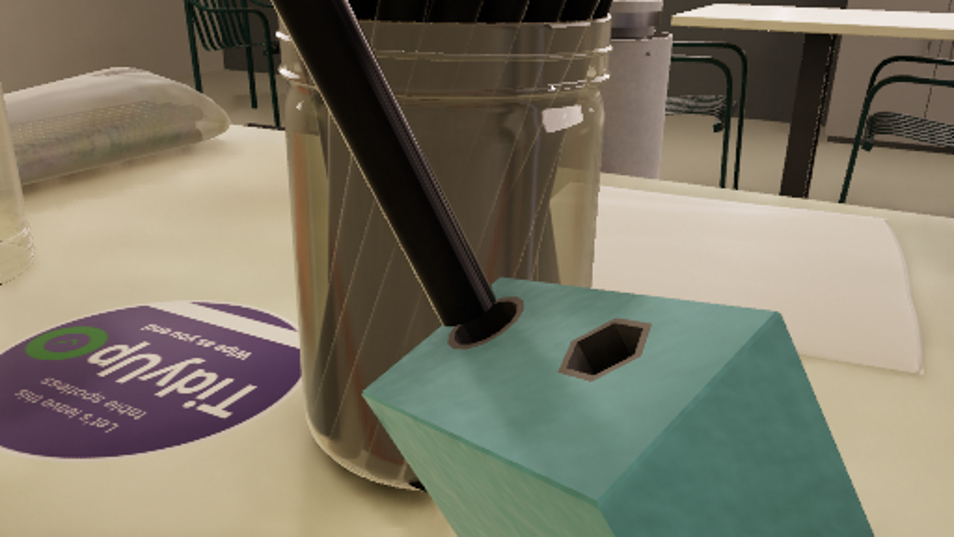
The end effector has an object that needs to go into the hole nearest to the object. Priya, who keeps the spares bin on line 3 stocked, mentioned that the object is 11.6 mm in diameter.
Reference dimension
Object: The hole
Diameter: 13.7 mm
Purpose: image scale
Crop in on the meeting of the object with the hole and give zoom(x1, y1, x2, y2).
zoom(270, 110, 570, 410)
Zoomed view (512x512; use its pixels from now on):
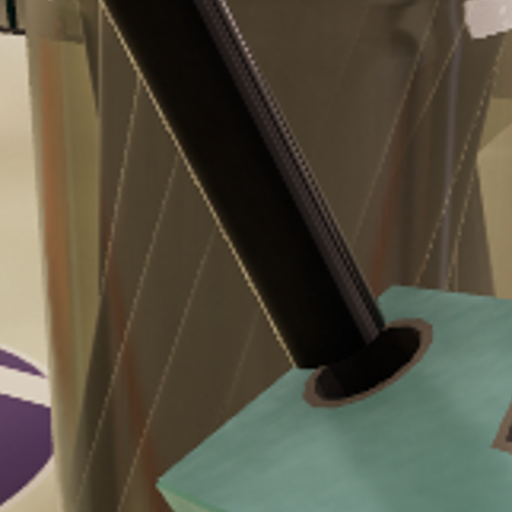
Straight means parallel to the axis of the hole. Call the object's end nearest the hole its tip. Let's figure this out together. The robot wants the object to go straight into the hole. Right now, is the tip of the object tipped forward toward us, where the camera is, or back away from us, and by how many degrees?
Forward toward us, 3 degrees.
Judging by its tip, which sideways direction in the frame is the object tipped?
Left
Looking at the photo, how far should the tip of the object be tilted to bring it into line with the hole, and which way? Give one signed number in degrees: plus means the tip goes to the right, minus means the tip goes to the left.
3°
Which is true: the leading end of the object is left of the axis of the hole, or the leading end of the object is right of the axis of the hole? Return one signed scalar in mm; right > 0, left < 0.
-1.6
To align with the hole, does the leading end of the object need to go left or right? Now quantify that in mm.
1.6 mm right
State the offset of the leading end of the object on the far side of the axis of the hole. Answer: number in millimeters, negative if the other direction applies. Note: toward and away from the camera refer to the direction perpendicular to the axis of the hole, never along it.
1.5
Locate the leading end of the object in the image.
[339, 341]
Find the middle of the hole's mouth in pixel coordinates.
[367, 362]
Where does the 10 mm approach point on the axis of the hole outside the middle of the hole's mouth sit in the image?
[325, 289]
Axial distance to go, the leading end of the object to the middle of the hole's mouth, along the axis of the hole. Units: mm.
3.2 mm
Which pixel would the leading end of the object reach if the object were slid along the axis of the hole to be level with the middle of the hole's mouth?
[352, 364]
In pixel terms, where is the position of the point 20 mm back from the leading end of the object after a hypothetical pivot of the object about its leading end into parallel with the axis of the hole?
[251, 192]
